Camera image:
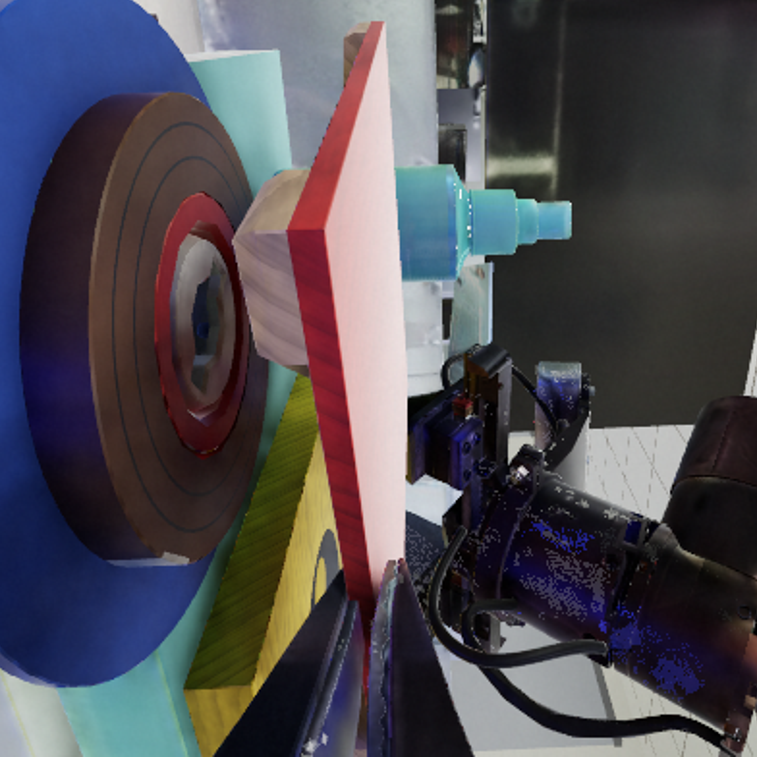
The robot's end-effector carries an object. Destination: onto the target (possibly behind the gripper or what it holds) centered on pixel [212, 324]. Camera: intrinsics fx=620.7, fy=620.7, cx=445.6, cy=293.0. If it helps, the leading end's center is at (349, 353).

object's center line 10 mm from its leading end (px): (390, 351)
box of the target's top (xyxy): [91, 95, 270, 564]
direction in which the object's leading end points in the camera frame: [-1.00, 0.03, -0.02]
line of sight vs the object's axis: 82°
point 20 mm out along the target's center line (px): (307, 321)
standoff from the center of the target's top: 26.4 mm
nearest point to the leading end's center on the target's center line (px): (337, 320)
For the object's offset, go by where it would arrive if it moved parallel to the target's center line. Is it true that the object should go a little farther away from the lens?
No
